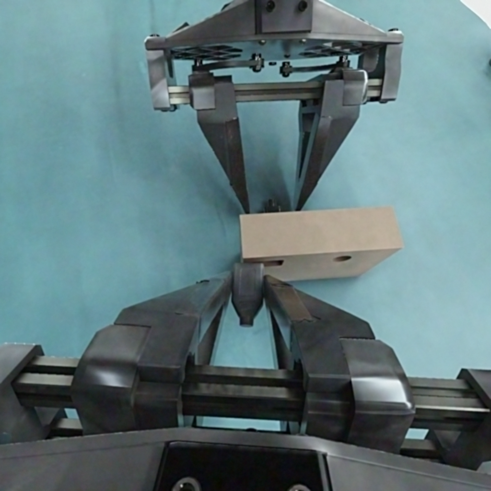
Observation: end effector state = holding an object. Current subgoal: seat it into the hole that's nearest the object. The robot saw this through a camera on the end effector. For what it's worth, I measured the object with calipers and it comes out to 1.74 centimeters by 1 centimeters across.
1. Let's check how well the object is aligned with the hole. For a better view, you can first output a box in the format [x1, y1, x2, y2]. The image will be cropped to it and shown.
[180, 230, 300, 350]
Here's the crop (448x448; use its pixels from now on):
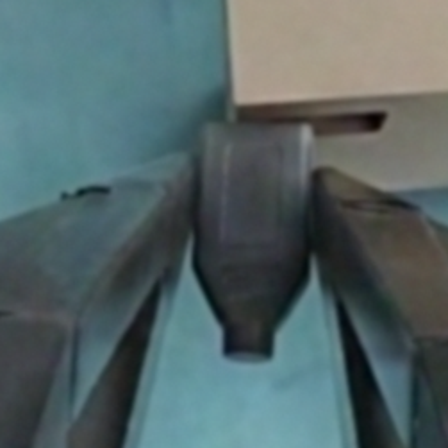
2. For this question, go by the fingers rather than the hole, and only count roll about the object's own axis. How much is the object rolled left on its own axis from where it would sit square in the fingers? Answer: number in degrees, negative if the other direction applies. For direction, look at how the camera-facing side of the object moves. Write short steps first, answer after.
Across its leading end, its midline runs from [203, 131] to [313, 132]
Square in the fingers, that would run from [203, 129] to [313, 134]
So it's rolled about 6° left
Answer: 6
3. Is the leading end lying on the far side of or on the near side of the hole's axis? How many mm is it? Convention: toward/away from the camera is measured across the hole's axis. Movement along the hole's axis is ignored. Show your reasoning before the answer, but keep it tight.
Leading end at [258, 131], hole at [325, 125]
Gap along the axis ≈ 1.3 mm
Pushed straight in, it lands at [257, 123]
Its miss has a component of 7.9 px to the near side
Scale that way ≈ 1.81 px/mm
Offset = 7.9 / 1.81 = 4.4 mm
Answer: 4.4 mm to the near side
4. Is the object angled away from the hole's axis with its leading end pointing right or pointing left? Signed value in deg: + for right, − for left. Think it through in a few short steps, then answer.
Leading end at [258, 131]
30 mm back along its center line: [249, 322]
If it were straight, that would be at [273, 326]
The difference has a component of 22.9 px left
At about 6.82 px/mm, that's 22.9 / 6.82 = 3.4 mm
Its tail end leans asin(3.4 / 30) = 7° that way, so its leading end points right
Answer: 7
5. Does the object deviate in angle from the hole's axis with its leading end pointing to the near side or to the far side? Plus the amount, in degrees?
7 degrees to the far side
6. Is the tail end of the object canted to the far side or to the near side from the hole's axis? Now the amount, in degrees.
7 degrees to the near side
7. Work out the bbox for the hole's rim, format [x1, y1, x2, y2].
[265, 110, 389, 140]
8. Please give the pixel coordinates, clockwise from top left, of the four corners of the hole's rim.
[267, 118], [389, 110], [379, 132], [265, 140]
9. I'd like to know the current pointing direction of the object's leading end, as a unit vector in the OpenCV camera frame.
[0.05, -0.89, 0.46]
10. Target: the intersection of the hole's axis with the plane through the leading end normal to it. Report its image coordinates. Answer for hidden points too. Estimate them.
[326, 133]
